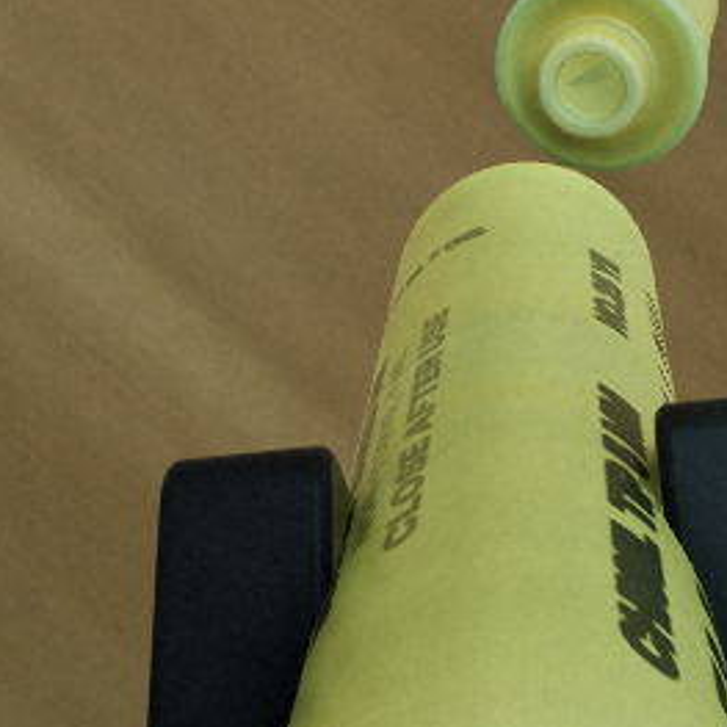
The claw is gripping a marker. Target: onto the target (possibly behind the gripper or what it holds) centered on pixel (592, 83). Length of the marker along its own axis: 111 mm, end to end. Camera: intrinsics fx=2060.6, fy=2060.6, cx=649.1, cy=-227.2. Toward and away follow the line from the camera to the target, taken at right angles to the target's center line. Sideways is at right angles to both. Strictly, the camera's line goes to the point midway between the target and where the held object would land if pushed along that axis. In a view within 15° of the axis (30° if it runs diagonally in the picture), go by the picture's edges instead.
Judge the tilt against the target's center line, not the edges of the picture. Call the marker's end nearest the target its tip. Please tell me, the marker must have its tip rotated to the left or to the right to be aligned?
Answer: To the right.
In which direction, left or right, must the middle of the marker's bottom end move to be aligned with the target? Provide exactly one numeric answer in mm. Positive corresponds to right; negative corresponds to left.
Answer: -3.1
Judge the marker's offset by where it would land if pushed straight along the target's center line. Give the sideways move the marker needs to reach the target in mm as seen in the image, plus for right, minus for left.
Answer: -3.1 mm
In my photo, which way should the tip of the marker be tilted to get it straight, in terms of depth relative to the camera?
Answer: Toward the camera
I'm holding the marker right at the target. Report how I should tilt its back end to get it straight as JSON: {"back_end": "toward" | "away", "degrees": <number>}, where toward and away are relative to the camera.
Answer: {"back_end": "away", "degrees": 13}
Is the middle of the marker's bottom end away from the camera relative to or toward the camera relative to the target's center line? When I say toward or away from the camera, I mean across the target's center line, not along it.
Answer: Away
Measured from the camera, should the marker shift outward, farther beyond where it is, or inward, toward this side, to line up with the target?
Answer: Inward
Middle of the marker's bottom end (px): (525, 284)
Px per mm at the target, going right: 11.8
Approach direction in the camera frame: [0.14, -0.15, 0.98]
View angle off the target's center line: 20 degrees
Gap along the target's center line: 28.4 mm
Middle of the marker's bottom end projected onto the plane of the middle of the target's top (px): (593, 155)
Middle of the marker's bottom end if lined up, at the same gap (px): (523, 199)
